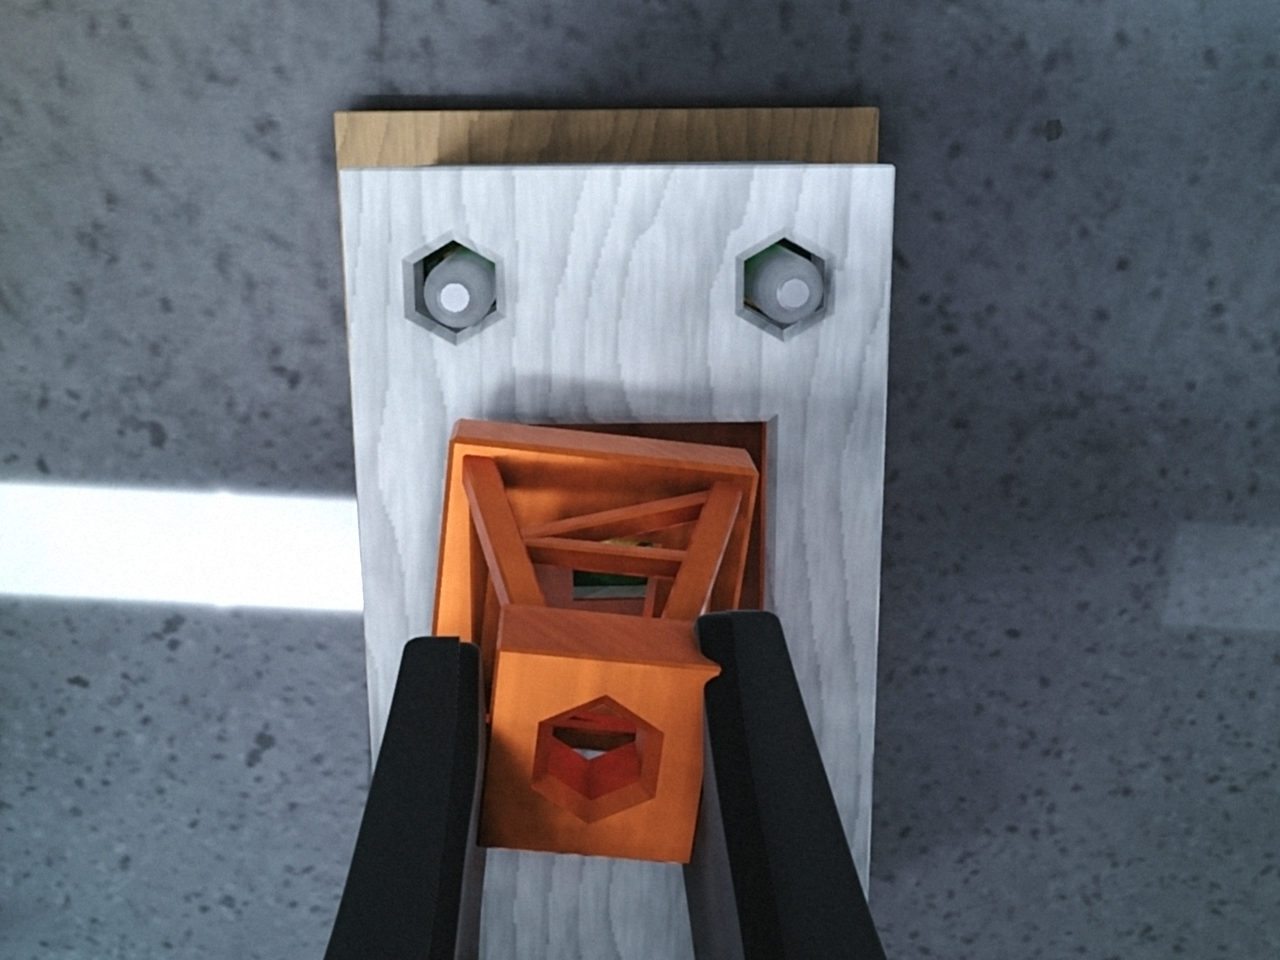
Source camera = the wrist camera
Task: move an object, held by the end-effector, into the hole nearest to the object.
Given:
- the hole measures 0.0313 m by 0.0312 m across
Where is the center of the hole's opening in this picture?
(623, 566)
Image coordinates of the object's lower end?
(586, 569)
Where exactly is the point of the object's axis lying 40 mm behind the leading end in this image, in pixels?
(597, 754)
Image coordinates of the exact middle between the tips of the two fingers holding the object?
(591, 650)
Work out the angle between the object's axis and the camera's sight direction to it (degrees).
20.7°
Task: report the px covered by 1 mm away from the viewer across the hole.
8.9
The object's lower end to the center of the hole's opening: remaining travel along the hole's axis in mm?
4.5 mm
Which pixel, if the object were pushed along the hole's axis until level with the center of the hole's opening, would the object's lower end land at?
(586, 557)
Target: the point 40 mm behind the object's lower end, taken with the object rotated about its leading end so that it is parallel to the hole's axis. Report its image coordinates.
(587, 725)
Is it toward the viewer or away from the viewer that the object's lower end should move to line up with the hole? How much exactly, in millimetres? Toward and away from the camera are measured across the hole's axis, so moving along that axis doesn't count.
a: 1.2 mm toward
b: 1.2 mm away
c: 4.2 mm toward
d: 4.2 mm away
b
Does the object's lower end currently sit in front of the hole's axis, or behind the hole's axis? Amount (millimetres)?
In front, 1.2 mm
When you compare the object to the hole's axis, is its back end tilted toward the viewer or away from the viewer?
Away
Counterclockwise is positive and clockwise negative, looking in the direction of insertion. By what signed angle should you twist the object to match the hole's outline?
+7.5°
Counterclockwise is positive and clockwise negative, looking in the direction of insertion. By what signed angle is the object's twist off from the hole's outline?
-7.5°
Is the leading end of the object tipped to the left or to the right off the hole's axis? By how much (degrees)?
Left, 0.9°
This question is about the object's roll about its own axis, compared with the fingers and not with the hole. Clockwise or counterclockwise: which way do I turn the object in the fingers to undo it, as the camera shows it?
counterclockwise
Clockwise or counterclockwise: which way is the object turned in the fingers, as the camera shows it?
clockwise
